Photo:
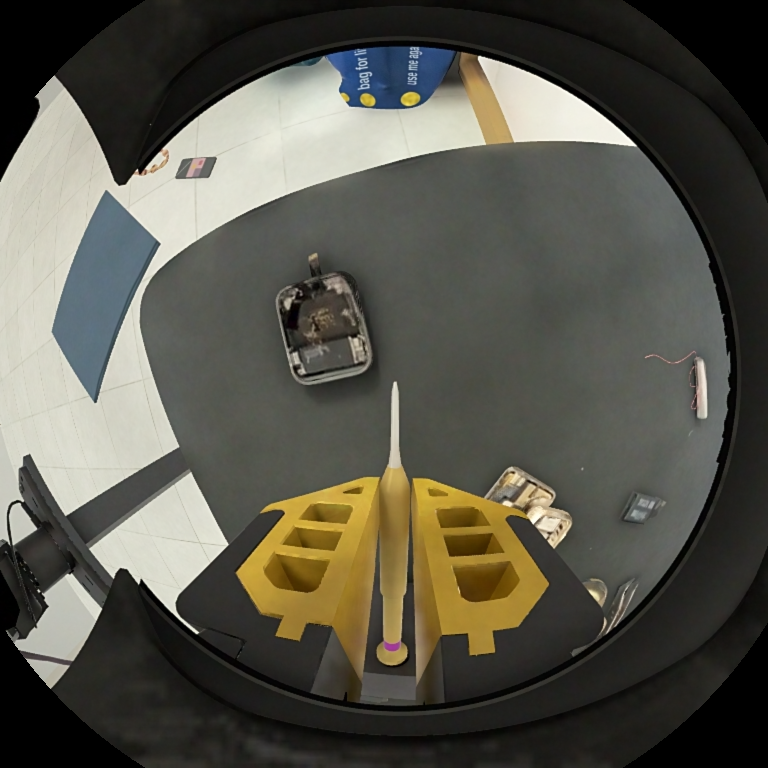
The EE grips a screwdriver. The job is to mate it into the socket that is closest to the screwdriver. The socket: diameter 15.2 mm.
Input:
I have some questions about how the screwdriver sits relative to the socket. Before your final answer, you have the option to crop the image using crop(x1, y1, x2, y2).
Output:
crop(320, 570, 450, 700)
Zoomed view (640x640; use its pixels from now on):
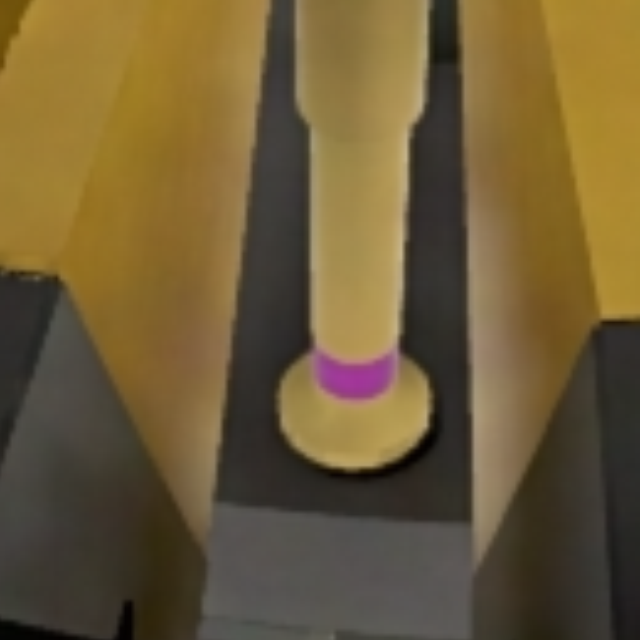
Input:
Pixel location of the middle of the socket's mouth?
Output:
[367, 419]
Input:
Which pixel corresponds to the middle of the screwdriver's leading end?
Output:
[354, 416]
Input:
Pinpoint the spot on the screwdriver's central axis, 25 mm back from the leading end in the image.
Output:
[357, 276]
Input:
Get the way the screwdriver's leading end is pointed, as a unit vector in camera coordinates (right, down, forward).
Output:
[0.00, 0.99, 0.15]
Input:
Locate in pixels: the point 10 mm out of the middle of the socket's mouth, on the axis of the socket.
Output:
[351, 372]
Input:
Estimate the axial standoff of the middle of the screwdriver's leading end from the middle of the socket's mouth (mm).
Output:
7.4
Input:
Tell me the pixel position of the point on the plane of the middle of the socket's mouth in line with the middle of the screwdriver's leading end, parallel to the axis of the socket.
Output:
[365, 449]
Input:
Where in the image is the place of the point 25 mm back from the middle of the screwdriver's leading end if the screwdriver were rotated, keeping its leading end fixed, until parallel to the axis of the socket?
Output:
[309, 282]
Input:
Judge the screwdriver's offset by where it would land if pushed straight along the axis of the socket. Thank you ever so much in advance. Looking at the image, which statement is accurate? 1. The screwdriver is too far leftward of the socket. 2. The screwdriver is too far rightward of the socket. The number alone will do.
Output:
1
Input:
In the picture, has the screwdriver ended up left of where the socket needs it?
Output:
Yes
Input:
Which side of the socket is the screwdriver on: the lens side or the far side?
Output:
the lens side
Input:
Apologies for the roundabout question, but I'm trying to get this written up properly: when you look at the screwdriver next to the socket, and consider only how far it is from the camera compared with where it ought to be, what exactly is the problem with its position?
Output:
It's too close to the camera
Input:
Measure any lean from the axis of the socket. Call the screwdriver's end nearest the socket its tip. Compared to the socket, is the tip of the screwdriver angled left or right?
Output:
Left.
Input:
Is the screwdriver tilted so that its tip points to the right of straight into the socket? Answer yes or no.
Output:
no
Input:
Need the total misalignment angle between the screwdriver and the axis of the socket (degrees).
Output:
9
